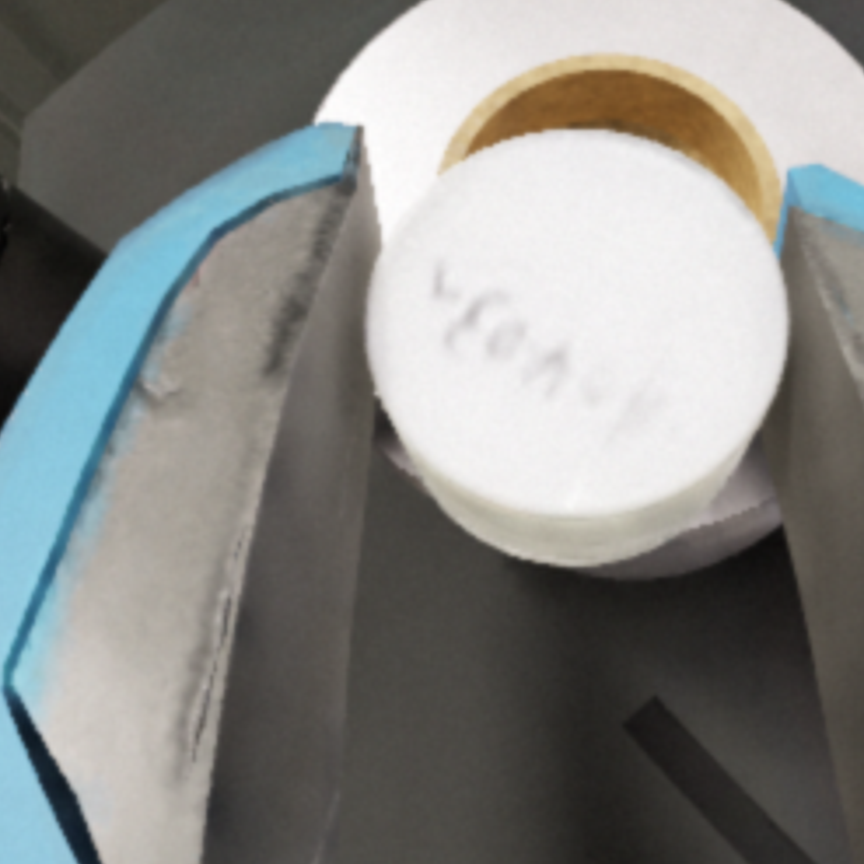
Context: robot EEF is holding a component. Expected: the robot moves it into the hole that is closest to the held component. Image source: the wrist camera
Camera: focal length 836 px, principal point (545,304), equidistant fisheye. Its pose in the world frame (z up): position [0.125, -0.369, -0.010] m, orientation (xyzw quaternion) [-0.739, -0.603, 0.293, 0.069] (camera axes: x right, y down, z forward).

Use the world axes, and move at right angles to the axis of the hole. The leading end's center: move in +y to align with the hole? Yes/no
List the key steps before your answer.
Move right ≈ 3.5 mm, along [0.15, 0.94, -0.31]
Move away from the camera ≈ 27.0 mm, along [-0.97, 0.20, 0.16]
y: 3.5 × 0.94 + 27.0 × 0.2 = 8.7 mm
Answer: Yes
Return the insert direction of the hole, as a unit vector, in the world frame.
[-0.21, -0.28, -0.94]
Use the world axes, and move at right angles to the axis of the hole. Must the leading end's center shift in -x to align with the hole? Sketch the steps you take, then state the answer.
Move right ≈ 3.5 mm, along [0.15, 0.94, -0.31]
Move away from the camera ≈ 27.0 mm, along [-0.97, 0.20, 0.16]
x: 3.5 × 0.15 + 27.0 × -0.97 = -25.7 mm
Answer: Yes
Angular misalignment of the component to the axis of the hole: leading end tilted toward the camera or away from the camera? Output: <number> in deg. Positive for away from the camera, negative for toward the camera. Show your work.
If it were straight, the component would be seen about 13° from end-on
It's seen about 19° from end-on
Its back end leans 19 - 13 = 6° away from the camera, so its leading end points toward the camera
Answer: -6
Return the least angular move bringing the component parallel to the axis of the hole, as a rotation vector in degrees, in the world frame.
[1, 6, -2]
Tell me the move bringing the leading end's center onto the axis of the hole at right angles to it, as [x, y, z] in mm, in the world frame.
[-25.5, 8.8, 3.2]
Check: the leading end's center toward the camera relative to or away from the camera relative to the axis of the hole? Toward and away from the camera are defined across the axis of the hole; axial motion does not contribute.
Toward
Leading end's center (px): (575,388)
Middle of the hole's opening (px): (608,198)
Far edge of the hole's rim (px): (609,68)
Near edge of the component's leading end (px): (569,566)
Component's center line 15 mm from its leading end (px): (576,338)
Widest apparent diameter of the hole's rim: 311 px
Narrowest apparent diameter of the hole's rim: 280 px
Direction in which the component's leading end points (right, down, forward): [0.03, 0.42, 0.91]
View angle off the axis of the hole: 26°
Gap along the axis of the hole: 6.2 mm
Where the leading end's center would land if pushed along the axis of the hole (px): (576,399)
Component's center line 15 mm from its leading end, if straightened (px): (574,353)
